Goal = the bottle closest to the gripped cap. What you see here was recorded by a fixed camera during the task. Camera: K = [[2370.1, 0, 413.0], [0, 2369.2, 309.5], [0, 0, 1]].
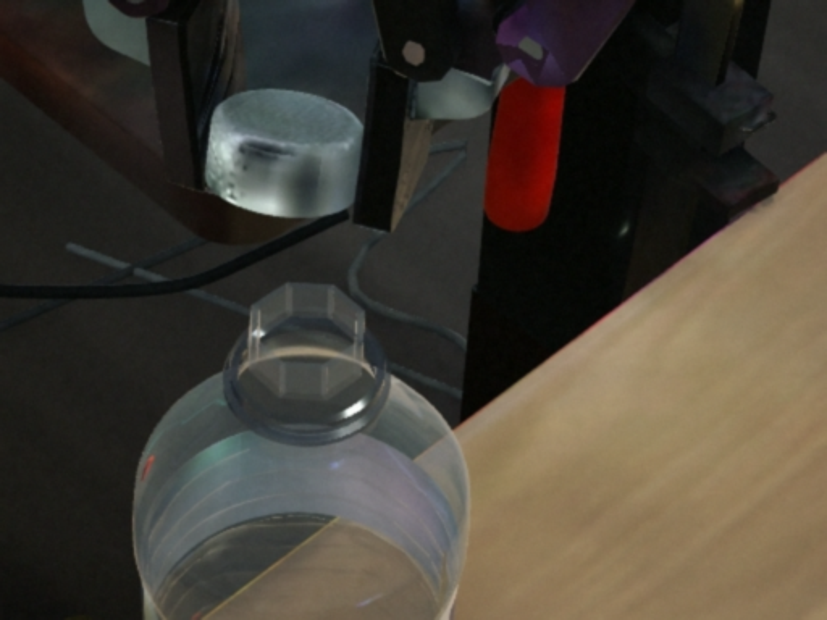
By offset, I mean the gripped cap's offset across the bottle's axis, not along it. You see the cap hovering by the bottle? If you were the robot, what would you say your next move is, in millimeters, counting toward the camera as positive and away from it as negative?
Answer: +4 mm
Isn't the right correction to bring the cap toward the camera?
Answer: Yes
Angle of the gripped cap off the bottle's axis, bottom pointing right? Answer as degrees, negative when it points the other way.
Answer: -7
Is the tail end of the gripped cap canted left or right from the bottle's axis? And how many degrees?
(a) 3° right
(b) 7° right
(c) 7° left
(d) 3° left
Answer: b
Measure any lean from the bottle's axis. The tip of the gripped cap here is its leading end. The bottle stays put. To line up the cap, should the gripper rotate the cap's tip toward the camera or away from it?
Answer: Rotate the tip 21° away from the camera.
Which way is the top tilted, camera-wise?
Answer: Away from the camera.
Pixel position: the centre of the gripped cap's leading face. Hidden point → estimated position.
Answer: [281, 182]
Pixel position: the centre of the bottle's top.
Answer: [306, 325]
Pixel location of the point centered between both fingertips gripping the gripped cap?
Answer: [301, 174]
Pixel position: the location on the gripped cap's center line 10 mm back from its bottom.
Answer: [288, 127]
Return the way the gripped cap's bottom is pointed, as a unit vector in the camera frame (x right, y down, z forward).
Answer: [-0.14, 0.88, 0.46]
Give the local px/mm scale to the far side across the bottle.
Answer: 4.3
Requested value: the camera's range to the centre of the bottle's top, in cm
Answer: 41.5 cm
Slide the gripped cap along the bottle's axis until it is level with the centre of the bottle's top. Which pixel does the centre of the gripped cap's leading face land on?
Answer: [281, 308]
